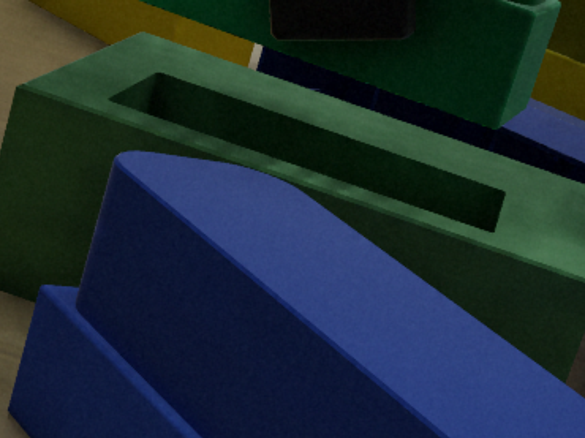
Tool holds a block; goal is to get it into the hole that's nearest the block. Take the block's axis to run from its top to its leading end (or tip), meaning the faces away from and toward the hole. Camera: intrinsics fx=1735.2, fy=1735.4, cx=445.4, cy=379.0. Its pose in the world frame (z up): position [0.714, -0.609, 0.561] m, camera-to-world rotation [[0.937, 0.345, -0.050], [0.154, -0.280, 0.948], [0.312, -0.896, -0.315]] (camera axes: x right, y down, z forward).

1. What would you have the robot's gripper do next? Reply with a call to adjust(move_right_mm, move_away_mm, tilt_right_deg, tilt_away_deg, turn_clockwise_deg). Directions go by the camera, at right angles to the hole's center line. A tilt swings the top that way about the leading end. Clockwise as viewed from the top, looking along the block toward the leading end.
adjust(1.8, 0.6, 0, 0, -6)
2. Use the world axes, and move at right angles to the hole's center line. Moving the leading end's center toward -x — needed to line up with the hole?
No
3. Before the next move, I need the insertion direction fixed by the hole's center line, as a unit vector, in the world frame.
[0.00, 0.00, -1.00]
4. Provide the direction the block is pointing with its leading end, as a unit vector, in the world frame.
[0.00, 0.00, -1.00]
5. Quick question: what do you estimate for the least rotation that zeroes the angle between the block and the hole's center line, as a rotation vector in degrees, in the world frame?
[0, 0, 0]
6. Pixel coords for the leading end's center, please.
(334, 54)
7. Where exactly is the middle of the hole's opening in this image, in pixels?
(317, 148)
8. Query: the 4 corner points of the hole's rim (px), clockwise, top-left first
(105, 99), (158, 71), (506, 191), (494, 233)
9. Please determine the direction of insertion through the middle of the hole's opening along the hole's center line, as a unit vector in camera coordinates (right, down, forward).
[-0.31, 0.90, 0.32]
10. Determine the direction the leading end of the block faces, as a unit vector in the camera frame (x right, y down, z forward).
[-0.31, 0.90, 0.31]
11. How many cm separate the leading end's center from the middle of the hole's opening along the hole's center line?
1.61 cm
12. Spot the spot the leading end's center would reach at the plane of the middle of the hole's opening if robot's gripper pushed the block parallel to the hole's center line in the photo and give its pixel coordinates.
(306, 145)
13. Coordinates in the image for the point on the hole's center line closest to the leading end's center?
(345, 57)
